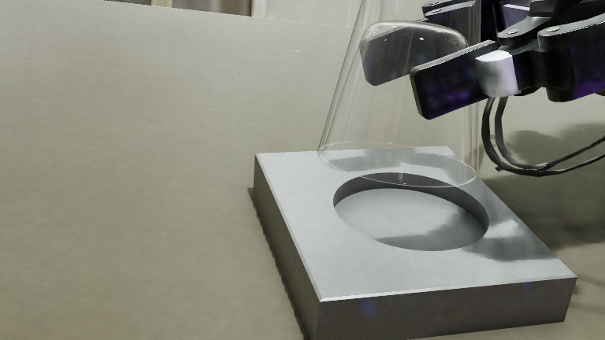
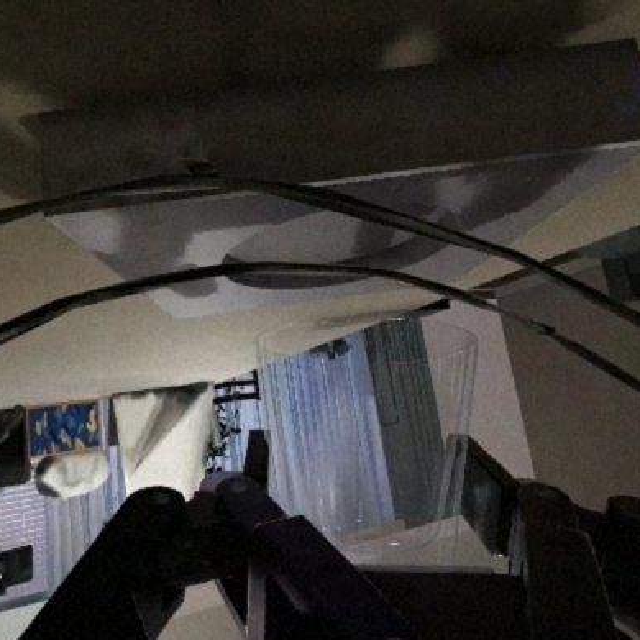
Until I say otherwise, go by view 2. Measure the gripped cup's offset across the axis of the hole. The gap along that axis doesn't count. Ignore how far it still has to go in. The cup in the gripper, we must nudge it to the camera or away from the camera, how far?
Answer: To the camera, 14.7 mm.
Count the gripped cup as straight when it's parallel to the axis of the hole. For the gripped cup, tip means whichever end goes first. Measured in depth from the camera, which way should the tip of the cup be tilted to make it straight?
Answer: Toward the camera
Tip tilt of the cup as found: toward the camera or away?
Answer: As found, the tip is tilted 6° away from the camera.
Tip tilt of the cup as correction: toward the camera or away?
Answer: As correction, the tip should be tilted 6° toward the camera.
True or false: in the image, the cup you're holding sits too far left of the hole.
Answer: False
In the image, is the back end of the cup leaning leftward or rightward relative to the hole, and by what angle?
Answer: Leftward, 9°
